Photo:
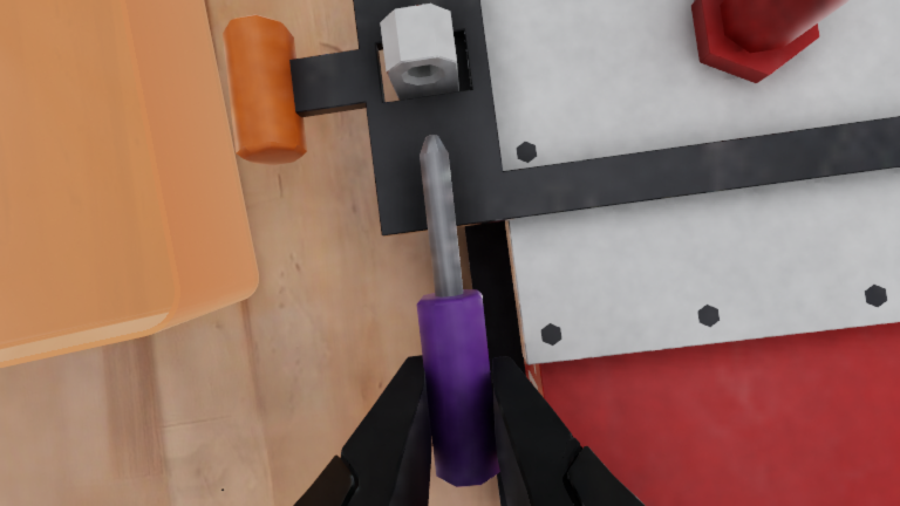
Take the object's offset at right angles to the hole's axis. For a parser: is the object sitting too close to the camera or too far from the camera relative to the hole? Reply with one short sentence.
It is too close to the camera.

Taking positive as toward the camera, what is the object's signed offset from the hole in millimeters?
+8 mm

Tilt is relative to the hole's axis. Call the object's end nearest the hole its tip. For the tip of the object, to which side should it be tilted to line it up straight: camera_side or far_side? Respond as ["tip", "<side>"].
["tip", "far_side"]

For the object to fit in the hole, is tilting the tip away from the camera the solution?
Yes

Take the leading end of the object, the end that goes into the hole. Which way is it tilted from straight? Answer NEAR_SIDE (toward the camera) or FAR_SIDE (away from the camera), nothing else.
NEAR_SIDE
